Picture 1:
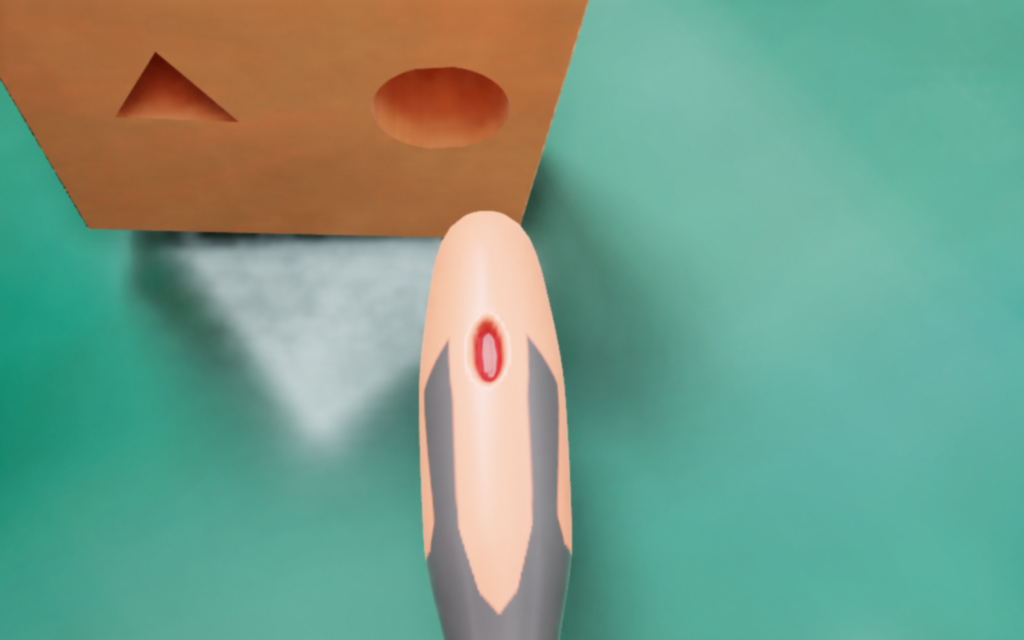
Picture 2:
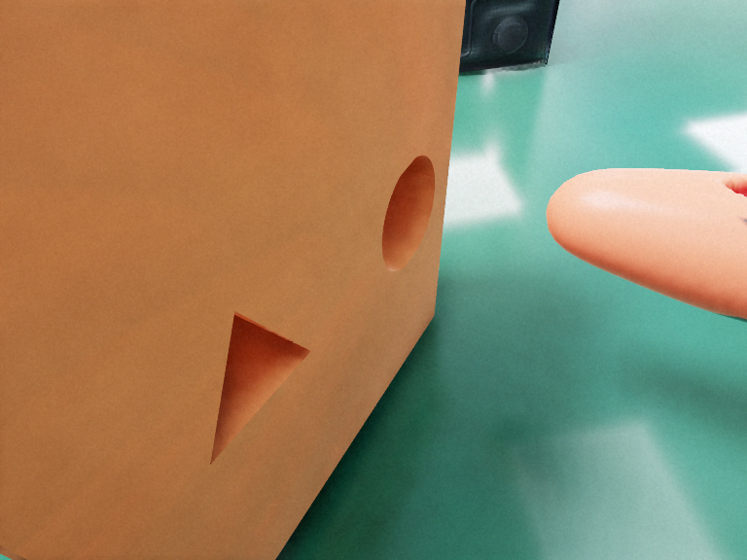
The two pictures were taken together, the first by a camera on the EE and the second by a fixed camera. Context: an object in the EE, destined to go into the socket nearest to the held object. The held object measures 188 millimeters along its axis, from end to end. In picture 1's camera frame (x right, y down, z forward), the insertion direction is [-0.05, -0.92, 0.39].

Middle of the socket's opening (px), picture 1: (441, 110)
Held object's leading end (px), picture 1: (484, 216)
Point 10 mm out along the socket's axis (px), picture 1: (441, 152)
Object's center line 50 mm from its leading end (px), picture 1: (496, 488)
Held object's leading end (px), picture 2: (548, 204)
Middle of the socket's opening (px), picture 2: (410, 215)
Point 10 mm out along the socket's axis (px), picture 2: (450, 226)
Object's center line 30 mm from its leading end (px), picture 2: (724, 243)
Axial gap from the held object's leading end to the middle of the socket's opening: 27.8 mm
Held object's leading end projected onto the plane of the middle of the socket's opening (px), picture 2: (425, 177)
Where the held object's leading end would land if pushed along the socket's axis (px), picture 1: (479, 91)
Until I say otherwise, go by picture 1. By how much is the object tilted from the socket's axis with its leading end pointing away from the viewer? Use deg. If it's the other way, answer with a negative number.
0
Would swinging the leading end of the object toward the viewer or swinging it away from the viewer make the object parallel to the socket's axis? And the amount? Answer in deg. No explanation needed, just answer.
0 degrees
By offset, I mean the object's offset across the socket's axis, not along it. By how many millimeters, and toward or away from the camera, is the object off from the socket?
6.0 mm toward the camera.
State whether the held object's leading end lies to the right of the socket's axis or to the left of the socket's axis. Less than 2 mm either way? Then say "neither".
Right
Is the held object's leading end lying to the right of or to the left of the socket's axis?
Right
